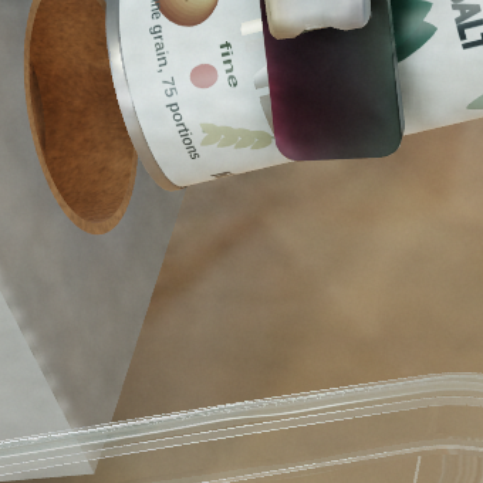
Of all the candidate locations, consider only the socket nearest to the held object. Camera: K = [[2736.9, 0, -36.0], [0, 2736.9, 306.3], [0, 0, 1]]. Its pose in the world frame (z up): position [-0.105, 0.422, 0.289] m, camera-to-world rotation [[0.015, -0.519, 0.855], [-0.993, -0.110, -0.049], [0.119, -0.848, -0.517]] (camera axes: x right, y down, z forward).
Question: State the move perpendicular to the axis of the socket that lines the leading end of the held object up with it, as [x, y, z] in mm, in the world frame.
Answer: [-3.5, 1.1, -0.5]

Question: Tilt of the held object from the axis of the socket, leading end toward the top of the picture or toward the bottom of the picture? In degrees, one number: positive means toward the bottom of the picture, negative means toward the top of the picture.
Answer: +5

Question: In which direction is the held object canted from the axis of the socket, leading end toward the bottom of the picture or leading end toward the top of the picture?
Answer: down

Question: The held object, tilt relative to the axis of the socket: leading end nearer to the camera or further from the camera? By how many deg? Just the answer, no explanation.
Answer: 7° nearer

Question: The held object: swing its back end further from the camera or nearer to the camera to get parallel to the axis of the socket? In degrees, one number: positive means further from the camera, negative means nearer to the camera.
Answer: -7

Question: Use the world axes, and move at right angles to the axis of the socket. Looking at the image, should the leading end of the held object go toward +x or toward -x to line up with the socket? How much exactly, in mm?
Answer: 3.5 mm -x

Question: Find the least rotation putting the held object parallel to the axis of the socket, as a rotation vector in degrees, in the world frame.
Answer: [1, -4, -7]

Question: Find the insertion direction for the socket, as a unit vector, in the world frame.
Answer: [0.32, 0.85, -0.43]

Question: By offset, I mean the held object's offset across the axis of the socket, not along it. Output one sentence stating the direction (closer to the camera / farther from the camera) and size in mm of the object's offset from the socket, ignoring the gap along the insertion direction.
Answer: The object is 3.3 mm farther from the camera.

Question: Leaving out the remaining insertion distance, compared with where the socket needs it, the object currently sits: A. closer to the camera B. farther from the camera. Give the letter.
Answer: B
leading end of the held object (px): (145, 82)
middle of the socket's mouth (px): (83, 101)
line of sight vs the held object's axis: 74°
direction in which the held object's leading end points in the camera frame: [-0.91, 0.20, 0.35]
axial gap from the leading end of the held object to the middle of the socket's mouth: 11.5 mm
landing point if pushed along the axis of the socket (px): (89, 90)
